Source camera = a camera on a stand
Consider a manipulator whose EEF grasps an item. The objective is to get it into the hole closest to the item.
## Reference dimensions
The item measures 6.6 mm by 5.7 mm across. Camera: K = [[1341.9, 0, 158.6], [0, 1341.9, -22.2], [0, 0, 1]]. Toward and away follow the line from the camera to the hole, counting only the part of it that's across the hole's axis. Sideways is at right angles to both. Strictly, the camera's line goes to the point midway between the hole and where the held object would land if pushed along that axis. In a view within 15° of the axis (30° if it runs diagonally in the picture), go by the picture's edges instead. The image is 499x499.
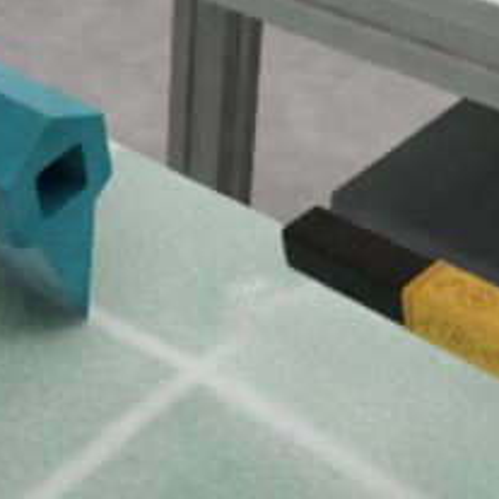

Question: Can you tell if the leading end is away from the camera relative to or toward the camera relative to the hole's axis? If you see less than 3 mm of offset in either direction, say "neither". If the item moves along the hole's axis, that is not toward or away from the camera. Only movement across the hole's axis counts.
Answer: Away
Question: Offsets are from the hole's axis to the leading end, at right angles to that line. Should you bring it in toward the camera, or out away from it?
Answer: In toward the camera
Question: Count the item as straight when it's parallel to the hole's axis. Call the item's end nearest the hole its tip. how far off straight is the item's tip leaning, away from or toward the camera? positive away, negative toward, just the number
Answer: +12°
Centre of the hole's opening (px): (62, 180)
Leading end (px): (299, 233)
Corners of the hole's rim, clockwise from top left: (33, 176), (81, 139), (88, 184), (42, 222)
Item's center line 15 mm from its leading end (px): (401, 284)
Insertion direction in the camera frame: [-0.76, -0.29, 0.59]
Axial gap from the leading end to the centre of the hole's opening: 29.1 mm
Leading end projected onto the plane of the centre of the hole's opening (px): (111, 142)
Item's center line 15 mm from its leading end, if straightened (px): (414, 289)
